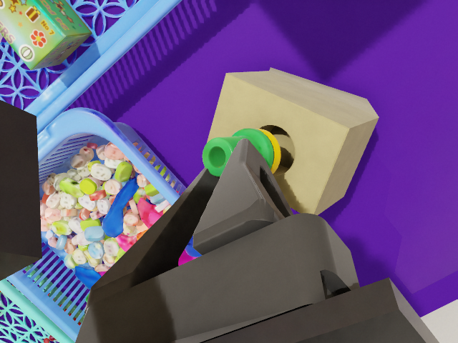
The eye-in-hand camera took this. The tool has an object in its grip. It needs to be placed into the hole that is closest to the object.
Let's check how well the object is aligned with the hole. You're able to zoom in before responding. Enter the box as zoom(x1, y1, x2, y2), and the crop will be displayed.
zoom(180, 80, 310, 210)
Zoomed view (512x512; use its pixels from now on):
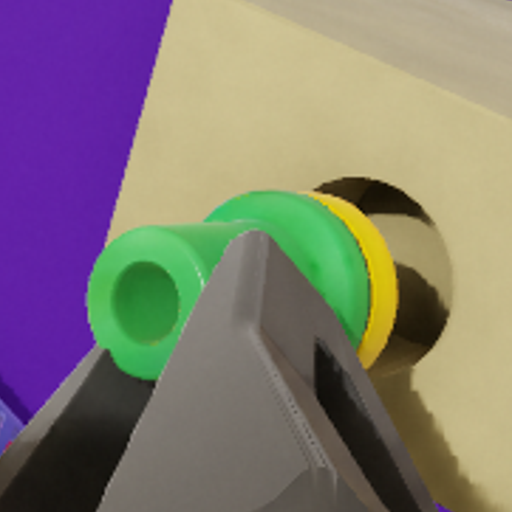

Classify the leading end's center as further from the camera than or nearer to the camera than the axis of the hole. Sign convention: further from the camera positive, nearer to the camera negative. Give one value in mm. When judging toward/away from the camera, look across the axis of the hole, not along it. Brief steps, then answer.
Leading end at [311, 291], hole at [360, 278]
Gap along the axis ≈ 15.8 mm
Pushed straight in, it lands at [378, 269]
Its miss has a component of 19.6 px nearer to the camera
Scale that way ≈ 7.21 px/mm
Offset = 19.6 / 7.21 = 2.7 mm
=> -2.7

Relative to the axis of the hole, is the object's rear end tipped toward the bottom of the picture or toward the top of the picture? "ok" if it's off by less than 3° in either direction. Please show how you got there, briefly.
Leading end at [311, 291]
30 mm back along its center line: [152, 303]
If it were straight, that would be at [156, 344]
The difference has a component of 40.6 px toward the top of the picture
At about 10.1 px/mm, that's 40.6 / 10.1 = 4.0 mm
Its rear end leans asin(4.0 / 30) = 8° that way, so its leading end points toward the bottom of the picture
=> Up
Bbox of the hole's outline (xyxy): [273, 176, 453, 377]
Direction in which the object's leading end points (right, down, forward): [0.58, -0.07, 0.81]
